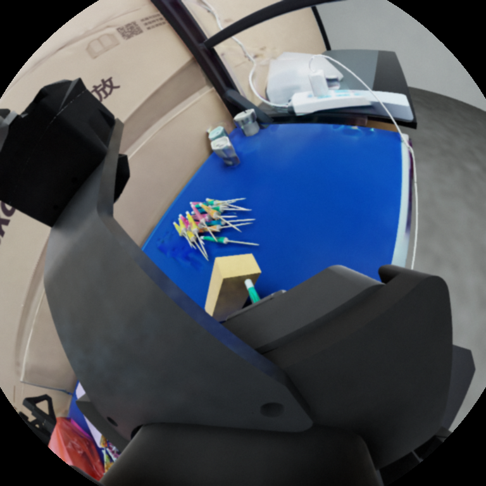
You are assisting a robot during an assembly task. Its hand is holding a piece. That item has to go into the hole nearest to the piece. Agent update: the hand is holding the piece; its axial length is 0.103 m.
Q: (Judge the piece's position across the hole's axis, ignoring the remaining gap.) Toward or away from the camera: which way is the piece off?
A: Toward the camera
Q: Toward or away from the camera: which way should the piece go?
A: Away from the camera
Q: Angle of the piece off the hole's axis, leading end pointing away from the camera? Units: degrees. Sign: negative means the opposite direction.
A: +3
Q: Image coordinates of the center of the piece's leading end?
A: (247, 280)
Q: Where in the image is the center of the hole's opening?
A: (247, 281)
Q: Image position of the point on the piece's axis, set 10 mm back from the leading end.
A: (251, 290)
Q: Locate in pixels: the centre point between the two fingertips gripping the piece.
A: (266, 321)
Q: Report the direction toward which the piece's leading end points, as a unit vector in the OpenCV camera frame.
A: [-0.32, -0.67, 0.67]
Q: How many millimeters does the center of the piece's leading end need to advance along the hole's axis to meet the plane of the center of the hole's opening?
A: 1.8 mm
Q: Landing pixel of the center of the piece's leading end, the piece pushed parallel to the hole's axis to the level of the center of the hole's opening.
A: (246, 278)
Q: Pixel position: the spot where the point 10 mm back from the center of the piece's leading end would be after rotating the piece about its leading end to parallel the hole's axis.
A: (252, 291)
